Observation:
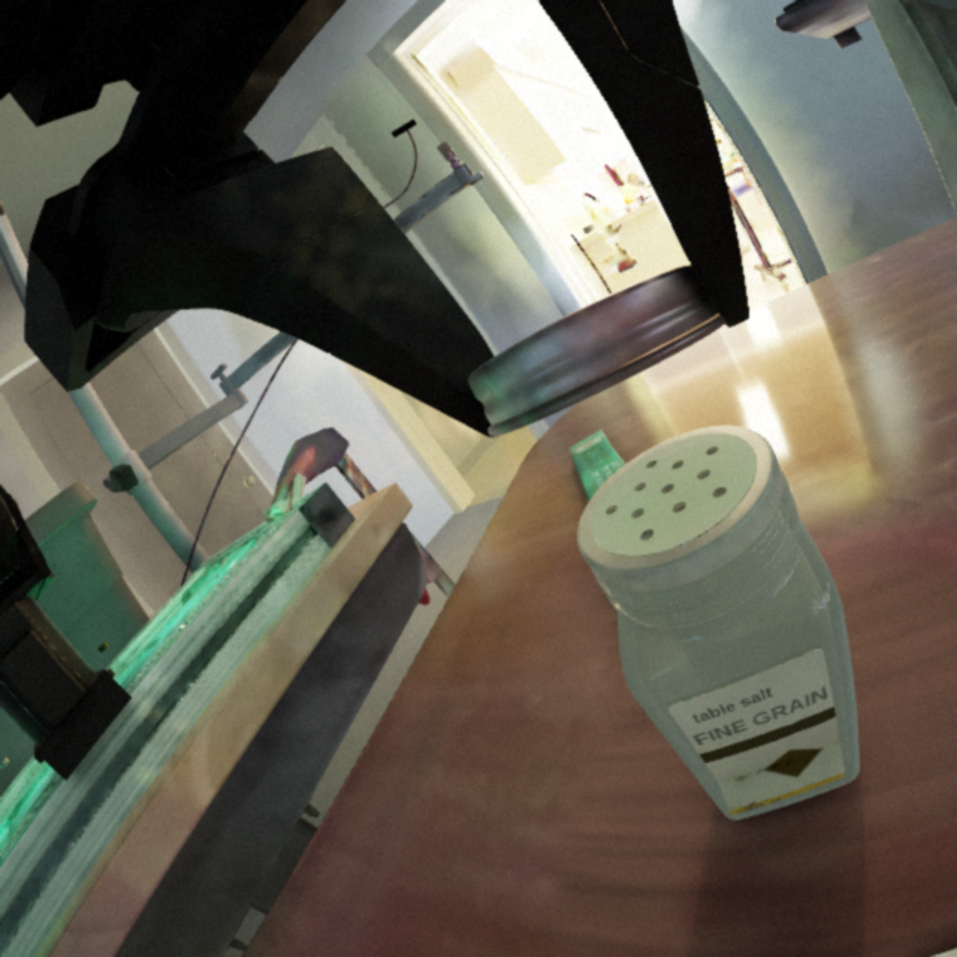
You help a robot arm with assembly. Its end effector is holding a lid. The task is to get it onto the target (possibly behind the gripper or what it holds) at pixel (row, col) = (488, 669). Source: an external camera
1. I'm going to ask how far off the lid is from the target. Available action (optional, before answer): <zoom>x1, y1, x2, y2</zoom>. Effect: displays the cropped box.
<zoom>370, 110, 910, 650</zoom>
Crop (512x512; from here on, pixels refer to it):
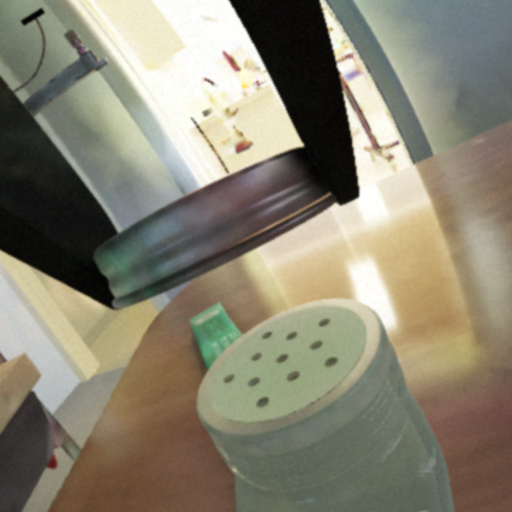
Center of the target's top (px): (283,358)
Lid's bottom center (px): (227,252)
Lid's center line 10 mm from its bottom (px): (201,201)
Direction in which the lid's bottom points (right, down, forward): [0.46, 0.88, 0.13]
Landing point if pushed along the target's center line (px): (280,347)
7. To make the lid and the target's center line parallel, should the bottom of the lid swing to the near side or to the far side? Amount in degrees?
Far side, 11°
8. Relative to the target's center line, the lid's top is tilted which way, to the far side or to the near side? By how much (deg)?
Far side, 11°
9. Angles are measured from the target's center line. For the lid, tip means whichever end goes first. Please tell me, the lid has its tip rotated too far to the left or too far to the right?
Too far to the left.
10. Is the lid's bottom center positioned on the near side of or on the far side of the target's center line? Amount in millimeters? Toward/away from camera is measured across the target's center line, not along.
Far side, 4 mm
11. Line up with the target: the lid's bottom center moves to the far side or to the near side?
Near side
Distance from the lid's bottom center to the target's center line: 4 mm
